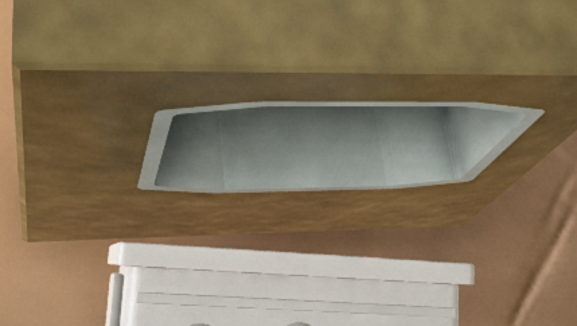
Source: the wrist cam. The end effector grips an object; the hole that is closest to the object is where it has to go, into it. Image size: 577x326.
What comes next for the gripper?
Swing the object's back end 11° right and 15° toward the camera, pivoting on its leading end. Move the object 8.1 mm right and 5.0 mm toward the camera. Then push it straight in.
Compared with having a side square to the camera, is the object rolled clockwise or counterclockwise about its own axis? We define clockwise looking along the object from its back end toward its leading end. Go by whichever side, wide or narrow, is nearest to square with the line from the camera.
clockwise
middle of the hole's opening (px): (335, 150)
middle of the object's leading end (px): (284, 253)
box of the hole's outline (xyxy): [151, 106, 536, 191]
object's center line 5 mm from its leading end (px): (282, 294)
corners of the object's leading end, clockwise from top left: (109, 244), (117, 241), (477, 263), (414, 263)
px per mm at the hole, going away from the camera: 3.0
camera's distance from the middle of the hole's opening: 11.7 cm
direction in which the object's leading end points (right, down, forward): [0.06, -0.98, 0.20]
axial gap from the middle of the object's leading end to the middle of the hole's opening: 11.0 mm
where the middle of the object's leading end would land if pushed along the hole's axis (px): (275, 173)
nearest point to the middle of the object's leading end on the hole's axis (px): (347, 233)
